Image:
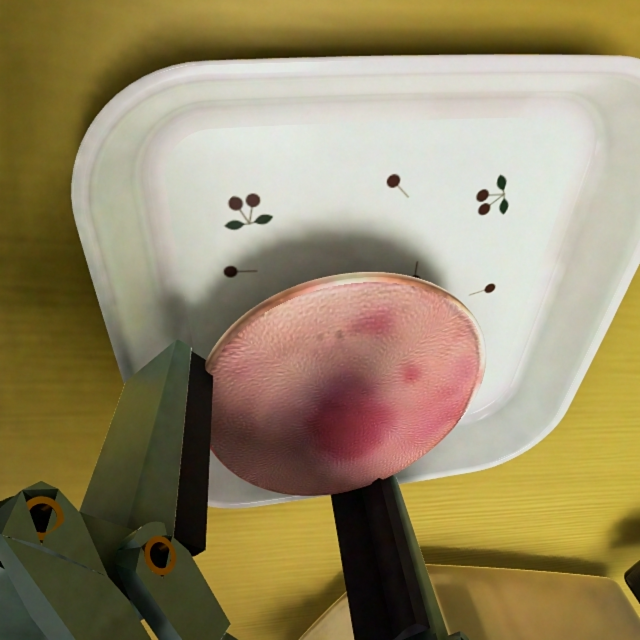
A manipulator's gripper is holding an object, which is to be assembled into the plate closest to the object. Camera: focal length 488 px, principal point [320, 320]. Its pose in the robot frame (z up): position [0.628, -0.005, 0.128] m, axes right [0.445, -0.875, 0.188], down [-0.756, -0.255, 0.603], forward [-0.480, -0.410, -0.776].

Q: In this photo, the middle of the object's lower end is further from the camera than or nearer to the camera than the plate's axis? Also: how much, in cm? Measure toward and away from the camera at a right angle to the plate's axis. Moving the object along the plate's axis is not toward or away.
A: further, 0.78 cm
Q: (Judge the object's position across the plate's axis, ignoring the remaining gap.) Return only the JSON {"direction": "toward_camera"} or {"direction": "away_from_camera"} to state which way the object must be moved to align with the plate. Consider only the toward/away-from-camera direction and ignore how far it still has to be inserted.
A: {"direction": "toward_camera"}
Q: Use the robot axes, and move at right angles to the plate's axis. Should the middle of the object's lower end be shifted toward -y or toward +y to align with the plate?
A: -y
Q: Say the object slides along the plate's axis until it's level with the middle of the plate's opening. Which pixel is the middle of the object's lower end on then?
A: [339, 379]
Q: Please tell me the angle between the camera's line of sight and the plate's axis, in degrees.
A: 44°
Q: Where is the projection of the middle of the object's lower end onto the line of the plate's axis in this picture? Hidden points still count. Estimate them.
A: [395, 357]
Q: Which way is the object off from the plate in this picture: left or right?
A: left
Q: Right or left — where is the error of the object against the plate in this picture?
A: Left
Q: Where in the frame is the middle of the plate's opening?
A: [387, 342]
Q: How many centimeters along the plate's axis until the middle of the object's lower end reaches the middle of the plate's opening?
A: 0.71 cm
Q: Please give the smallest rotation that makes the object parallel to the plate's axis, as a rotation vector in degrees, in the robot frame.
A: [0, -2, 0]
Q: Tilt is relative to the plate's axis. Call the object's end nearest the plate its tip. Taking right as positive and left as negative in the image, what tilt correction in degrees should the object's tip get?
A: 2°
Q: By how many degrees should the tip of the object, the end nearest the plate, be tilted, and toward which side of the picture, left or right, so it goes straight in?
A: 2° to the right
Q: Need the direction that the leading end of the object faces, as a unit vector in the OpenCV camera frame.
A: [-0.21, -0.58, 0.79]
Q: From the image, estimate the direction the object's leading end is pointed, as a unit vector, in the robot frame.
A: [-0.04, 0.01, -1.00]
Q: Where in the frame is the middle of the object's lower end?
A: [345, 396]
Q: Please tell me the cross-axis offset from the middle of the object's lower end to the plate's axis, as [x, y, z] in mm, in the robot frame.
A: [18.1, -6.9, 0.0]
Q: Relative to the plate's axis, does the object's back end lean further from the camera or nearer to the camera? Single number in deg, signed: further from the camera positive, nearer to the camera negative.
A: -1
